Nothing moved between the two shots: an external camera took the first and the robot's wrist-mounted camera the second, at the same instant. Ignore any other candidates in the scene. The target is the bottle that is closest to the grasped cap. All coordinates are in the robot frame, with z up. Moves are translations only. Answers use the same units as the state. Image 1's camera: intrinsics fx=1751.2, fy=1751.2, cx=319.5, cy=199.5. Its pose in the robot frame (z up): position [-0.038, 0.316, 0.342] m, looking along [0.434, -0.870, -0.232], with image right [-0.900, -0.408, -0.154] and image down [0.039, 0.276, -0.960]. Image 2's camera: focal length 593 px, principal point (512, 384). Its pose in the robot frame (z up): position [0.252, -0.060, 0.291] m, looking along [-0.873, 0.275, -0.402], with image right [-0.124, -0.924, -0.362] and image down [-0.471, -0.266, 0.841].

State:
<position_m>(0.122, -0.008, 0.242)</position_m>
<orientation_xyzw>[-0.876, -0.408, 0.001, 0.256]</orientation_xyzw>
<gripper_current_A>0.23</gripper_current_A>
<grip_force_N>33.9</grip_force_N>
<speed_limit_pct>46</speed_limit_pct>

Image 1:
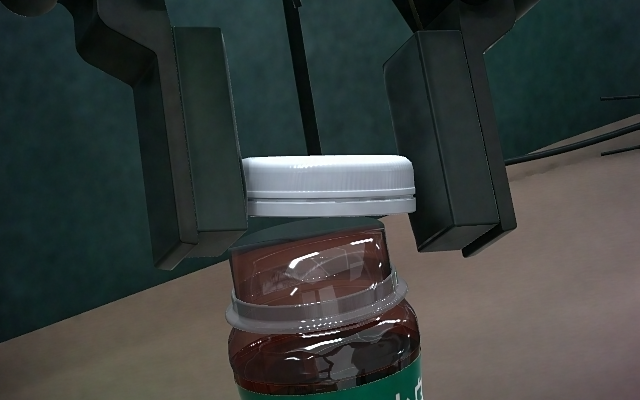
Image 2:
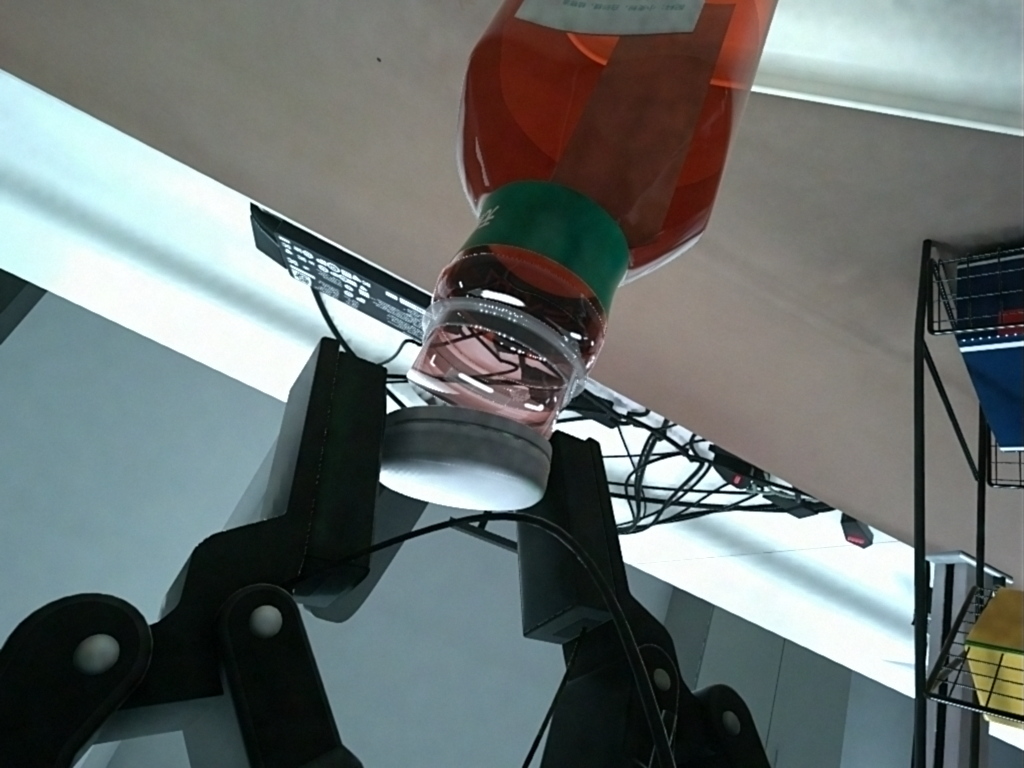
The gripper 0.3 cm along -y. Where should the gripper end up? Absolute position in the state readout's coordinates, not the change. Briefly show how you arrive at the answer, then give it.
Now at (0.122, -0.008, 0.242)
Move by (0.000, -0.003, 0.000)
x: 0.122 + 0.000 = 0.122
y: -0.008 - 0.003 = -0.011
z: 0.242 + 0.000 = 0.242
So: (0.122, -0.011, 0.242)
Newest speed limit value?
46%
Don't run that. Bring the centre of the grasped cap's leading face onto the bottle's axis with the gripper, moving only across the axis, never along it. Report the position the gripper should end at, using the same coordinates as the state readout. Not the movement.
(0.128, -0.010, 0.242)
